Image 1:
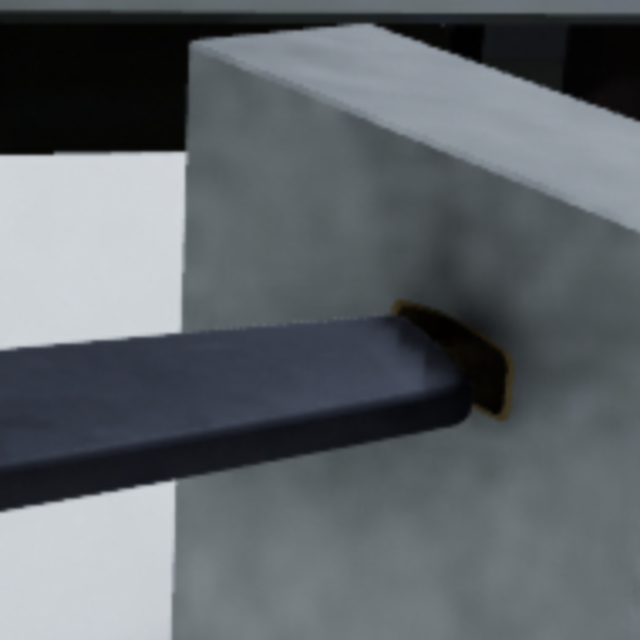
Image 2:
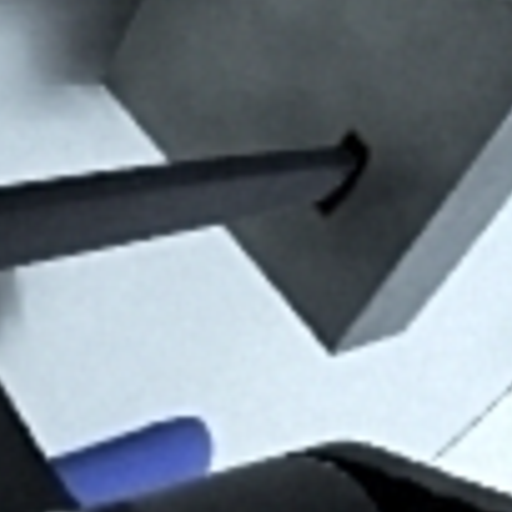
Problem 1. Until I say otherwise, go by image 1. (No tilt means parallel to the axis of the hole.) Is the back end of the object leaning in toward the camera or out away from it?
away
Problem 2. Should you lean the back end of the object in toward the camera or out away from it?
toward
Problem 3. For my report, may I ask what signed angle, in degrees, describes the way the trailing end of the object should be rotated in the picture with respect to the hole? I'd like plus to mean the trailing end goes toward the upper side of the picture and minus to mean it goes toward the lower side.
-5°
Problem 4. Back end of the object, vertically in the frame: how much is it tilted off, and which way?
5°, up
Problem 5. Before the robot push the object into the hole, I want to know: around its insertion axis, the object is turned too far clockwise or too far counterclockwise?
Too far clockwise
